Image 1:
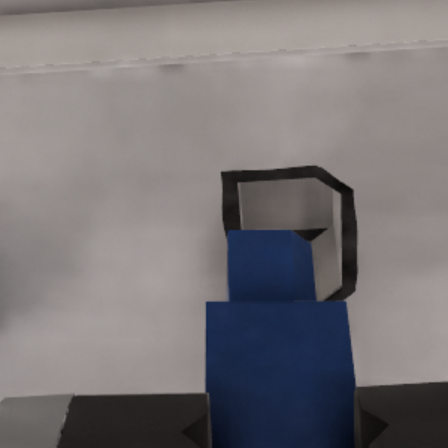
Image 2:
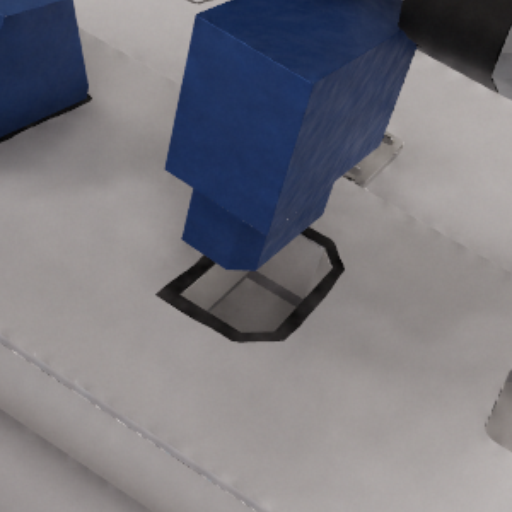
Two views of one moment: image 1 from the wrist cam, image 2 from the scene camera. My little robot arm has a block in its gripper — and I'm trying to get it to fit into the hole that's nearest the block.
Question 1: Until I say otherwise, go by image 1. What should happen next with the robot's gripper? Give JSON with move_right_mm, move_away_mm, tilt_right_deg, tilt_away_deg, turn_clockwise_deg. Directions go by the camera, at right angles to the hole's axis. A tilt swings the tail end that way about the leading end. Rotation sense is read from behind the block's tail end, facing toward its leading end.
{"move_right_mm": 2.7, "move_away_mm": 0.7, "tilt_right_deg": 1, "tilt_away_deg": -4, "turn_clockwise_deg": -4}
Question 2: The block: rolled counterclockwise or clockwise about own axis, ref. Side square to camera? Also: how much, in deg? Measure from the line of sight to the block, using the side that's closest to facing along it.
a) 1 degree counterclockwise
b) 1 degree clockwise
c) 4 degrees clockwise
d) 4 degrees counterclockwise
c
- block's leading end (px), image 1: (267, 284)
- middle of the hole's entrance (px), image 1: (292, 246)
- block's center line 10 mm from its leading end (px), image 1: (272, 386)
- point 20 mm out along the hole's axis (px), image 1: (310, 439)
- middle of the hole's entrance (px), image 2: (267, 273)
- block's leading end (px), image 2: (261, 222)
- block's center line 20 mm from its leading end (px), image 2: (309, 59)
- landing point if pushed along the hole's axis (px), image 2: (249, 257)
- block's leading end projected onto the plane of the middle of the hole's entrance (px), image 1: (264, 243)
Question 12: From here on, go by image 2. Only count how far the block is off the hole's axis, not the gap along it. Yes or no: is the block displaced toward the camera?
No
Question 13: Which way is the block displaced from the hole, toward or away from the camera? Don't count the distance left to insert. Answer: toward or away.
away
